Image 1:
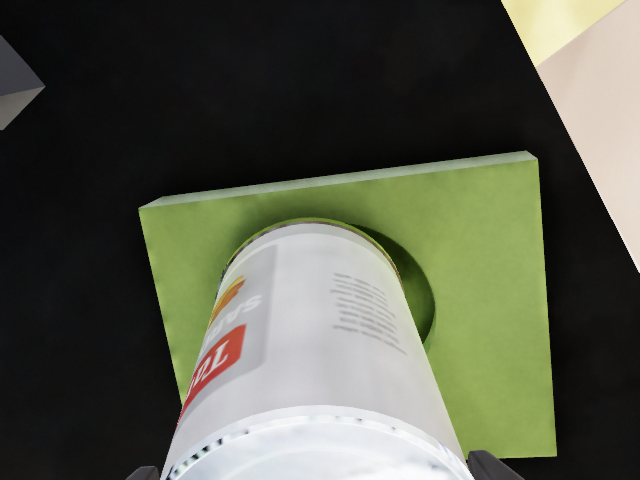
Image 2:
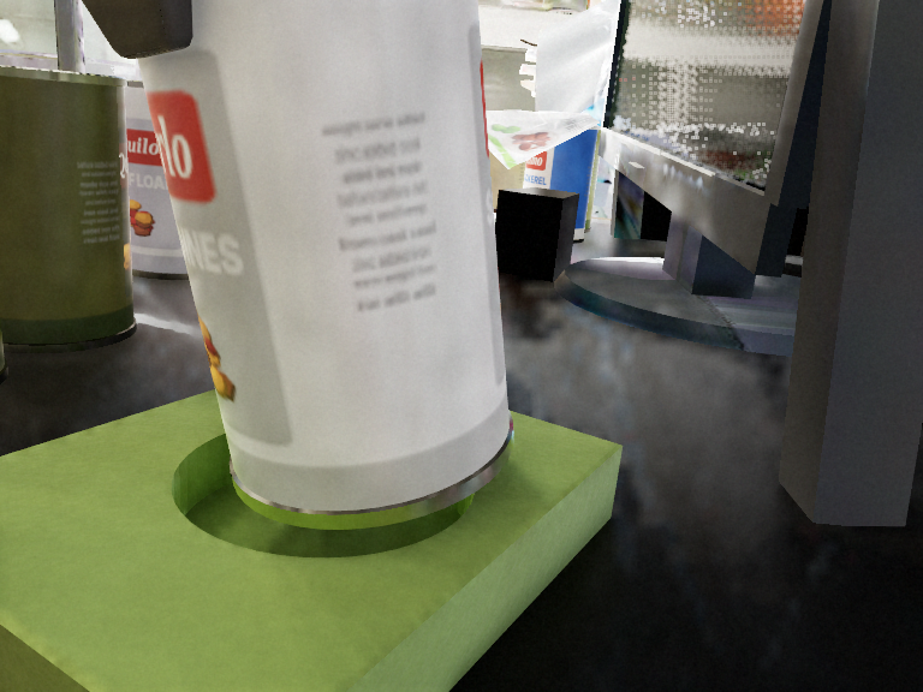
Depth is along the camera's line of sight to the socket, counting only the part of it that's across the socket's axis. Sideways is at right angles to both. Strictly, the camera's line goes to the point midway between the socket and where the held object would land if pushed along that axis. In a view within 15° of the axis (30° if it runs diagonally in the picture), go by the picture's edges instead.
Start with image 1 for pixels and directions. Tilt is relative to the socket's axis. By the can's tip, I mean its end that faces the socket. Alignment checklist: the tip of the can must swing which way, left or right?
right
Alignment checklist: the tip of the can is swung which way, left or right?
left
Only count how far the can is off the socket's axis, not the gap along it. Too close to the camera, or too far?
Too close.
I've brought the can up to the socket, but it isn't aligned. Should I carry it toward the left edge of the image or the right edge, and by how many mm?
The right edge, 8.5 mm
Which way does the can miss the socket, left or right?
left
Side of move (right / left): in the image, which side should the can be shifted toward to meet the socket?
Right
